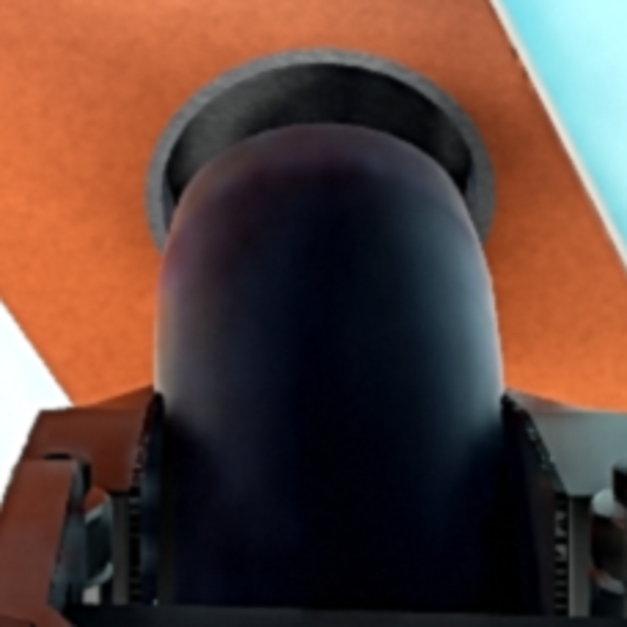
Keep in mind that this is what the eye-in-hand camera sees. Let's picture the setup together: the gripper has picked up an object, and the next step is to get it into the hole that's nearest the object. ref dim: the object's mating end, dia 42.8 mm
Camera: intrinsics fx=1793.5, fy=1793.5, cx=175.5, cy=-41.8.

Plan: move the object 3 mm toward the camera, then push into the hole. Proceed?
Not yet. Tilt the object's tail end 9° toward the camera, pivoting on its leading end. Then make that move, and slide it straight in.
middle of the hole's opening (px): x=319, y=201
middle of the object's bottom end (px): x=319, y=229
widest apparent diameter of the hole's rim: 318 px
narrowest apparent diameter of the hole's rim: 265 px
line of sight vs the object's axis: 43°
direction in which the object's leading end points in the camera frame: [0.03, -0.57, 0.82]
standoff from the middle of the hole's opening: 3 mm
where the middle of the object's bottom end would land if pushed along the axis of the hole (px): x=319, y=218
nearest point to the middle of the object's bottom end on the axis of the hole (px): x=319, y=212
